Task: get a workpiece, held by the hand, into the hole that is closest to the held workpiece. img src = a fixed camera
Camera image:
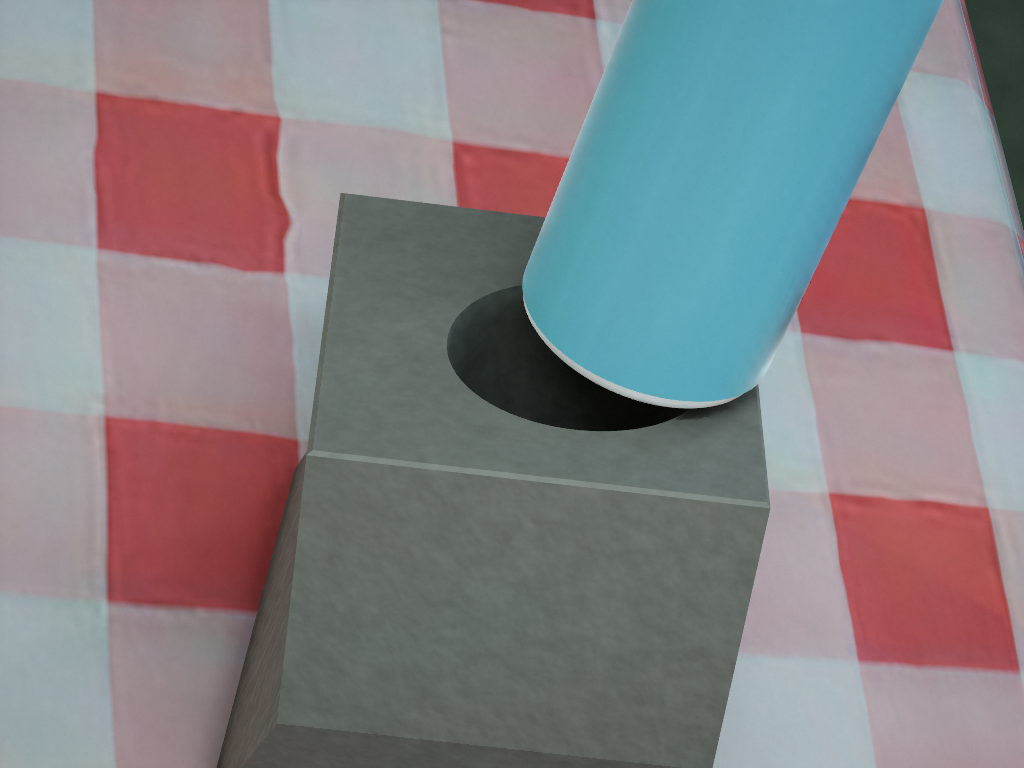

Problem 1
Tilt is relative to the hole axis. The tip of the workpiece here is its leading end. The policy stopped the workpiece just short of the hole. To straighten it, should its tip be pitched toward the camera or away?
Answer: Its tip should be pitched toward the camera.

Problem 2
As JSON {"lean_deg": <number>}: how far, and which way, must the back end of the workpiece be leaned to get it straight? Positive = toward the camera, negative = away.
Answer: {"lean_deg": -3}

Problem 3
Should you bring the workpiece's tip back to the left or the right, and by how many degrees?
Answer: The right, 11°

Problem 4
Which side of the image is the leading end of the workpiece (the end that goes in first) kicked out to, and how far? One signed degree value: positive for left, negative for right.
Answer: 11°

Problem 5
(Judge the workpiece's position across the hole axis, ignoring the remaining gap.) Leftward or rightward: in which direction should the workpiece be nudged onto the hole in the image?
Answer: Leftward

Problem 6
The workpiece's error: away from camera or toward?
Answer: Away from the camera.

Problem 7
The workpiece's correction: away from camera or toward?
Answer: Toward the camera.
